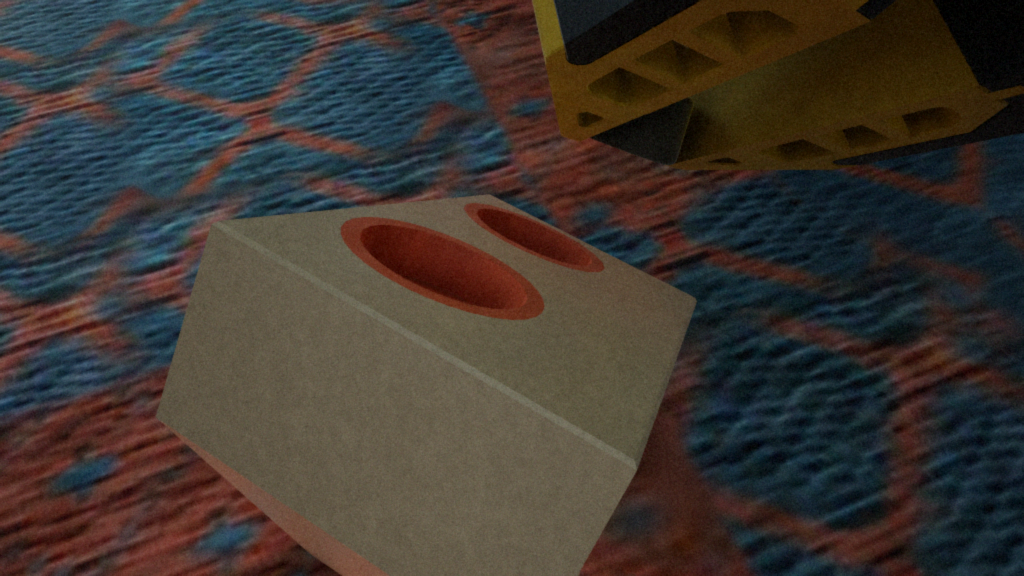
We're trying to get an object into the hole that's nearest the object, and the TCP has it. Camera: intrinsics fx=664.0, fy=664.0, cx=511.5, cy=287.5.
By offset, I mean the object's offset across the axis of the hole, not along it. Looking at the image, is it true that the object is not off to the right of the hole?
No
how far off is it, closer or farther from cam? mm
farther, 5 mm
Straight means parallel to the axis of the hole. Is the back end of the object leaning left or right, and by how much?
Left, 4°
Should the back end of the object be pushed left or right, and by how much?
Right, 4°
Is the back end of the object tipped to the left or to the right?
left
